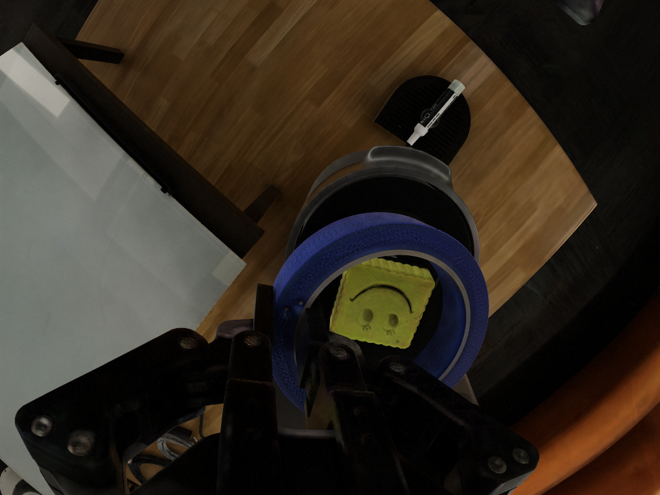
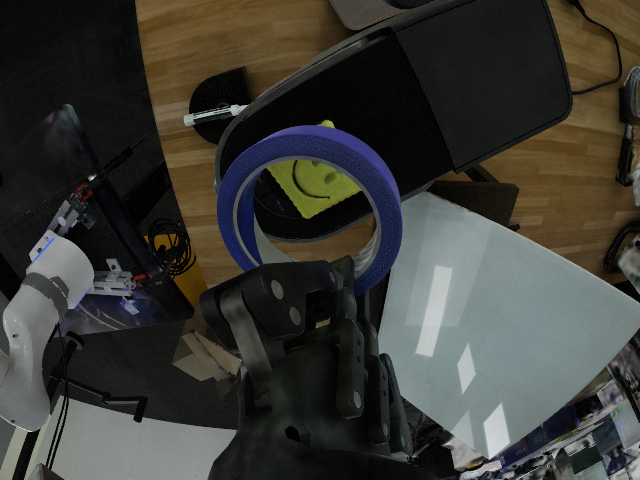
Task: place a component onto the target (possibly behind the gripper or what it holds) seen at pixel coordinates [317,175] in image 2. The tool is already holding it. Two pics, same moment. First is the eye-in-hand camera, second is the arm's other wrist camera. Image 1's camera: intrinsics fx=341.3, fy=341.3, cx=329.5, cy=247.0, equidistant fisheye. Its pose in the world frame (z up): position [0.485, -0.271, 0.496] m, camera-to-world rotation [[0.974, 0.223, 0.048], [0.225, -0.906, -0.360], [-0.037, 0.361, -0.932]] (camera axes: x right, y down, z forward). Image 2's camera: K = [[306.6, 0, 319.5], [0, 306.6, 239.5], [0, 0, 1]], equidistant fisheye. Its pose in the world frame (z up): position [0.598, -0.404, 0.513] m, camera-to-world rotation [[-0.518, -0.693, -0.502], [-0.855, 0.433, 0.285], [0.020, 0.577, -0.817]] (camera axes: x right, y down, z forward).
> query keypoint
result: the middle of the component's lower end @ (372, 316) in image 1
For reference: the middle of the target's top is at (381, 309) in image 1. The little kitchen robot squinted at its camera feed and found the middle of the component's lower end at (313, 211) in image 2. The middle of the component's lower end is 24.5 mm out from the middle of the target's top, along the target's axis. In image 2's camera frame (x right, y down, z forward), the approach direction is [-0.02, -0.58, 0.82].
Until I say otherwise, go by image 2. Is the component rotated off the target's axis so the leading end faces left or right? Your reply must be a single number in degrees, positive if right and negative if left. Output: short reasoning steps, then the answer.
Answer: Leading end at (313, 211)
20 mm back along its center line: (305, 226)
If it were straight, that would be at (313, 229)
The difference has a component of 8.0 px left
At about 1.85 px/mm, that's 8.0 / 1.85 = 4.3 mm
Its back end leans asin(4.3 / 20) = 12° that way, so its leading end points right
Answer: +12

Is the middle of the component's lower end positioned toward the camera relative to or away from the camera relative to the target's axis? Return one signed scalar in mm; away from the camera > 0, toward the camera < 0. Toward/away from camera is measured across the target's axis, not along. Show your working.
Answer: Image 2: leading end at (313, 211), target at (317, 175)
Image 1: leading end at (372, 316), target at (381, 309)
Let g be the gap along the axis, d the offset away from image 2's camera, and s the offset to the right in image 2
s ≈ -2.7 mm
In image 2 it looks 21.3 mm out along the axis: 0.39 g + 0.92 d + 0.02 s = 21.3
In image 1 it looks 2.7 mm out along the axis: 0.53 g - 0.71 d + 0.47 s = 2.7
Solving: g = 24.6 mm, d = 12.8 mm
Answer: +12.8

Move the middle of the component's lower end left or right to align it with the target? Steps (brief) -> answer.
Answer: Leading end at (313, 211), target at (317, 175)
Gap along the axis ≈ 24.5 mm
Pushed straight on, it lands at (313, 192)
Its miss has a component of 4.2 px left
Scale that way ≈ 1.53 px/mm
Offset = 4.2 / 1.53 = 2.7 mm
Answer: Right

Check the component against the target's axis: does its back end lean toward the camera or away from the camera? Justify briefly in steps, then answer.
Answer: Leading end at (313, 211)
20 mm back along its center line: (305, 226)
If it were straight, that would be at (313, 229)
The difference has a component of 2.3 px toward the camera
At about 1.55 px/mm, that's 2.3 / 1.55 = 1.5 mm
Its back end leans asin(1.5 / 20) = 4° that way, so its leading end points away from the camera
Answer: Toward
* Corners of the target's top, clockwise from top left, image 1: (348, 260), (437, 280), (408, 350), (327, 335)
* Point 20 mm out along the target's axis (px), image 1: (384, 329)
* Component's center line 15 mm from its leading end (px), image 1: (382, 331)
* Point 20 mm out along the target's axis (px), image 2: (317, 188)
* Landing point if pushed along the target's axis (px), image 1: (369, 292)
